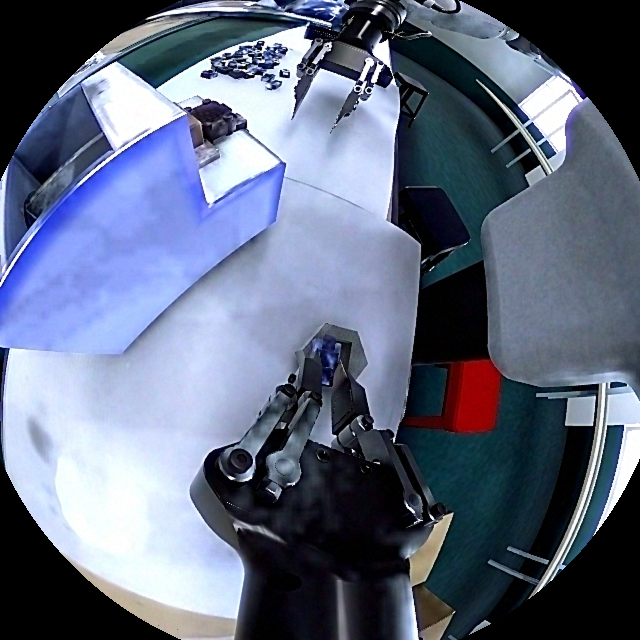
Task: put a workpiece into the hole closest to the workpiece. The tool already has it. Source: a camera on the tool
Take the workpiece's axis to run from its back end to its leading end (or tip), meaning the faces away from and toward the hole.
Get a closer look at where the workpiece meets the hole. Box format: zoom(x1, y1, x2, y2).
zoom(240, 290, 360, 410)
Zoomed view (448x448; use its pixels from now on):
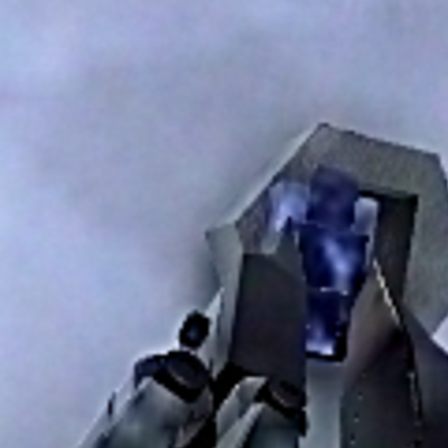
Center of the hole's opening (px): [363, 250]
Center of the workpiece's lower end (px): [306, 261]
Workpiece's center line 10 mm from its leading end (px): [323, 259]
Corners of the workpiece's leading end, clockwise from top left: [270, 186], [360, 206], [340, 335], [247, 319]
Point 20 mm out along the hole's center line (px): [406, 244]
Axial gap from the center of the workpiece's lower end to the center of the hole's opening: 0.4 mm
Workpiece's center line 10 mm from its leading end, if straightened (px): [323, 259]

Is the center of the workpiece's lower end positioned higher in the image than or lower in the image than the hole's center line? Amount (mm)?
Lower, 0.8 mm

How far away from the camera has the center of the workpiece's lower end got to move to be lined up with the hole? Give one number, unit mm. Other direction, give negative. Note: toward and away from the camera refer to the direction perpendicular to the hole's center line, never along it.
12.4

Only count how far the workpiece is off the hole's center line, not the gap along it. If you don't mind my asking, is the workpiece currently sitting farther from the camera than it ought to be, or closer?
closer

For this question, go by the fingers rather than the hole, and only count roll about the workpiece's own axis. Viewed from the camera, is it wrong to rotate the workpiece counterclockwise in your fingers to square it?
Yes

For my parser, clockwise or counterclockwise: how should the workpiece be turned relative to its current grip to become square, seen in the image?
clockwise
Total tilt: 1°
